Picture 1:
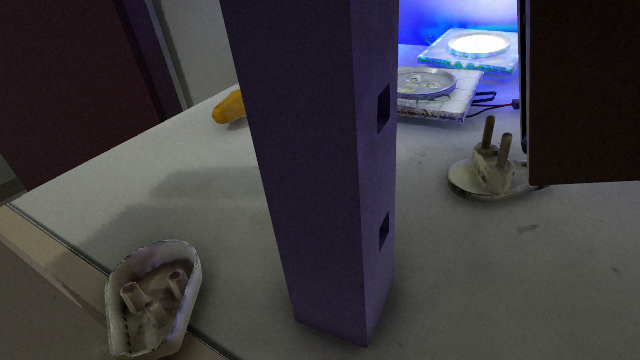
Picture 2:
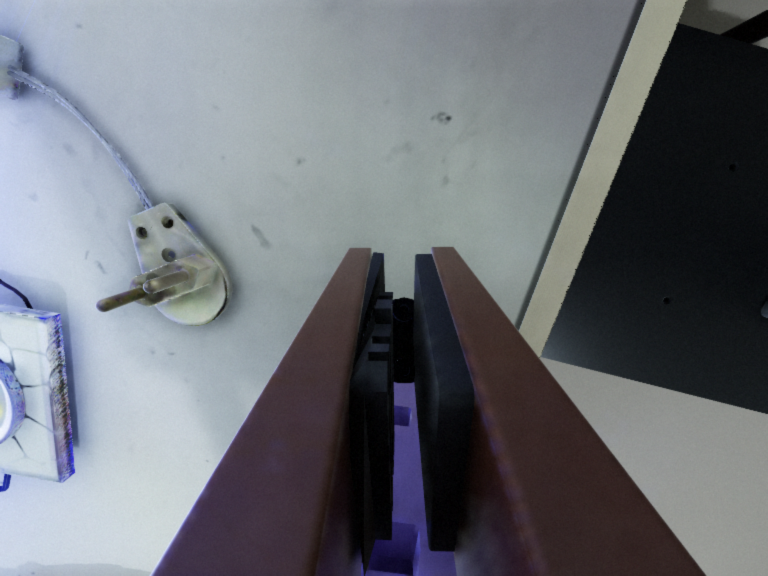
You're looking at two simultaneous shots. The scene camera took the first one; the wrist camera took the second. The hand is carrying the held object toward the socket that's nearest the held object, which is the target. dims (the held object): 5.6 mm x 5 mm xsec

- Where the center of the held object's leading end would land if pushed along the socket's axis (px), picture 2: (383, 519)
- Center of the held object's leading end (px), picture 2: (404, 383)
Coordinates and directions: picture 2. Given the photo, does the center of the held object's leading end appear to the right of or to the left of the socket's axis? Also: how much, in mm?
3 mm left
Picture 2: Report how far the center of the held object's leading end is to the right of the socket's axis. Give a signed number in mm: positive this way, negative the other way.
-3
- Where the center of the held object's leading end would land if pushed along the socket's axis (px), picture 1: (386, 123)
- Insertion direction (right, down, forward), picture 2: [-0.12, 0.96, 0.25]
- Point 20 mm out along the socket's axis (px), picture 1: (463, 116)
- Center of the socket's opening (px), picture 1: (383, 108)
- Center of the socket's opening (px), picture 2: (393, 545)
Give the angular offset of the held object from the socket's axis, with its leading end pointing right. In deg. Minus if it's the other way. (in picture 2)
10.2
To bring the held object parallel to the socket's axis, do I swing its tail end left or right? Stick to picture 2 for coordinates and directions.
Right
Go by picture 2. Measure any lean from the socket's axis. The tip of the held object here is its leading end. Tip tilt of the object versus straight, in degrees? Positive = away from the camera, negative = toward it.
-25.3°
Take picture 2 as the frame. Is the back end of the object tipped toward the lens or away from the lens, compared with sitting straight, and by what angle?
Away from the lens, 25.3°
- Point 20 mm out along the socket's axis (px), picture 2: (406, 466)
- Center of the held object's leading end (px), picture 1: (527, 139)
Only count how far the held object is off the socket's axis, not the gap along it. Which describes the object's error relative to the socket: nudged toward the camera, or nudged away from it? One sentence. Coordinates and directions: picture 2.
It's nudged away from the camera.
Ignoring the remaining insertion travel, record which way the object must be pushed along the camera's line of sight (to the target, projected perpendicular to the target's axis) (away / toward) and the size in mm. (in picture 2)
Toward, 5 mm
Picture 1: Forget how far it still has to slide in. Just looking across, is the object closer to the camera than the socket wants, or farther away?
farther away
